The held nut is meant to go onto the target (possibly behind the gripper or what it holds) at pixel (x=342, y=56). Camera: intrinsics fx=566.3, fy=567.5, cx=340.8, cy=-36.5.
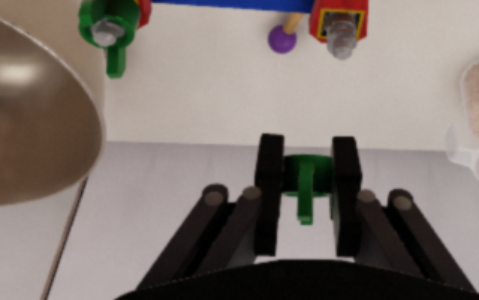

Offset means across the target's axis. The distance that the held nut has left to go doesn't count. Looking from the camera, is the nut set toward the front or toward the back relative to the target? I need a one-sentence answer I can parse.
It is set toward the back.

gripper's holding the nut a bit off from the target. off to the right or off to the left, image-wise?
to the left

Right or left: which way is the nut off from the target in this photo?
It's off to the left.

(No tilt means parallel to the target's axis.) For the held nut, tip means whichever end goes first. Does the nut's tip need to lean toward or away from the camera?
It needs to lean away from the camera.

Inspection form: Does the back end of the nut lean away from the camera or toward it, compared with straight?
The back end leans 24° away from the camera.

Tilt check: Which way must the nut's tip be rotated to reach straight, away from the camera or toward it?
The tip must be rotated 24° away from the camera.
